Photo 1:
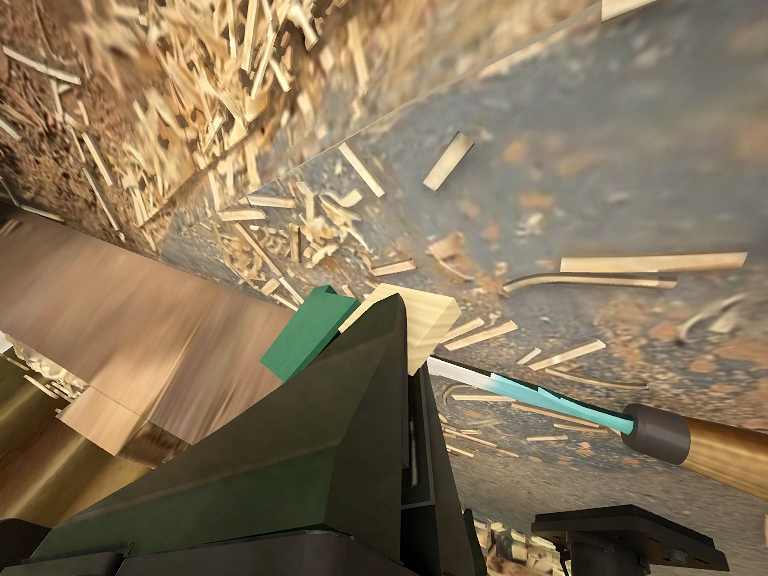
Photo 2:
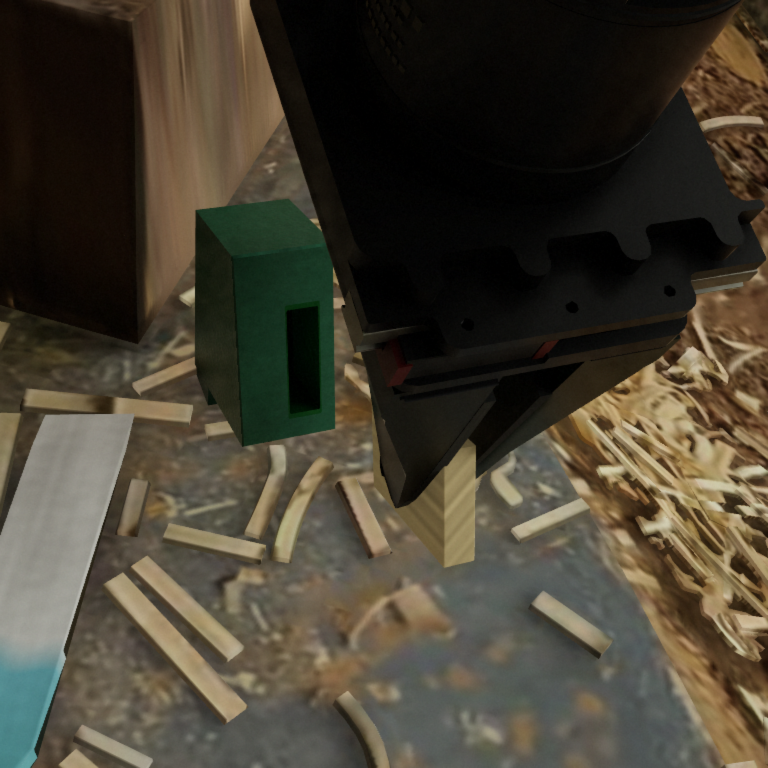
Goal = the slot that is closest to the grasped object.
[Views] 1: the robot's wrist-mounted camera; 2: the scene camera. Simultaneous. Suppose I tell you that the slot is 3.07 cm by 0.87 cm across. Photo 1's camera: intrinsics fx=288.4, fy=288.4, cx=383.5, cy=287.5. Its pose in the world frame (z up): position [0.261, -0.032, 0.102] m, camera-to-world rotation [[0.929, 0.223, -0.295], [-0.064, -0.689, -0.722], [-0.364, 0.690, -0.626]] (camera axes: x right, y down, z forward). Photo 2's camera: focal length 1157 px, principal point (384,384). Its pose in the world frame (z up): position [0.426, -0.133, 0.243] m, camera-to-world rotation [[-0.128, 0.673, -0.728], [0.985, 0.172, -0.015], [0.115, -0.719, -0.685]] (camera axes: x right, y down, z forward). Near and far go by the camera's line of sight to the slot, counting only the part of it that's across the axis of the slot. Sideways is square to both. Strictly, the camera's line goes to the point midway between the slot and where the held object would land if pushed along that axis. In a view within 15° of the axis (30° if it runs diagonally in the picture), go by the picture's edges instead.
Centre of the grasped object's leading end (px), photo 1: (365,310)
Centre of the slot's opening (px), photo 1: (339,340)
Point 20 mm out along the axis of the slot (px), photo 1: (361,349)
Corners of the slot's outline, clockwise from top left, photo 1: (353,313), (361,324), (325,369), (314,359)
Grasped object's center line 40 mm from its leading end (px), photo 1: (426,333)
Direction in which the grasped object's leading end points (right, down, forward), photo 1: [-0.59, -0.13, 0.79]
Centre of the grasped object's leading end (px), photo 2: (386,431)
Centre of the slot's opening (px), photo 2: (303,361)
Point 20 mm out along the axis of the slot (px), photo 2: (329,394)
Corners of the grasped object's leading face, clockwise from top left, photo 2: (370,381), (399,376), (401,480), (373,486)
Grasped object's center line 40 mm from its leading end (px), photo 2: (452,500)
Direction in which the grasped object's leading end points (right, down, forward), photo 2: [-0.38, -0.36, 0.86]
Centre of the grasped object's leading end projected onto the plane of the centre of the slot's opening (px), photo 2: (354,393)
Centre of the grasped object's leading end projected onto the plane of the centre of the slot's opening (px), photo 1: (338,304)

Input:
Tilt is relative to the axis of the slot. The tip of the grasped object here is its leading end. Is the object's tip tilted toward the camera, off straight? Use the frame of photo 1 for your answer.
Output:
No.

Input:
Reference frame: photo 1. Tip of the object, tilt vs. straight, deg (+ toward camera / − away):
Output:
-2°

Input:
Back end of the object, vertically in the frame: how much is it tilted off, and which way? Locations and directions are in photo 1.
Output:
4°, down

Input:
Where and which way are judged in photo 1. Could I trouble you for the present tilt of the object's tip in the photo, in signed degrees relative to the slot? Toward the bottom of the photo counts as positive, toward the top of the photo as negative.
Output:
-4°

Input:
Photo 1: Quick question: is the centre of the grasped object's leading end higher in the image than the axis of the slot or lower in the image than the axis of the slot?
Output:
Higher

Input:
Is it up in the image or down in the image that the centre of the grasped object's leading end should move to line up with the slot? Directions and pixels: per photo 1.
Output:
Down

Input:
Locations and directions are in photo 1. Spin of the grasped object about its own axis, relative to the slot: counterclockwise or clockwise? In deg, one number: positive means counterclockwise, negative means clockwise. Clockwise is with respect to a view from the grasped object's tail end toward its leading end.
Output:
0

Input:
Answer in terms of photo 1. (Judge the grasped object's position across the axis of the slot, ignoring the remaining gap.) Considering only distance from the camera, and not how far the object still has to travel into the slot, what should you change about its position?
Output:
Move it farther from the camera

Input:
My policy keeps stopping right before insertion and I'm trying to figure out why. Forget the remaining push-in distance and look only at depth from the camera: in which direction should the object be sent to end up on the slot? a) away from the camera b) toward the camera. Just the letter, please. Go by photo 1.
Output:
a

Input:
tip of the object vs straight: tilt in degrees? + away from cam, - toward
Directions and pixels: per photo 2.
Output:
+4°

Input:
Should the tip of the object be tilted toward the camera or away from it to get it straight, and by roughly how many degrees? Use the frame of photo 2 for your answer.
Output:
Toward the camera, 4°
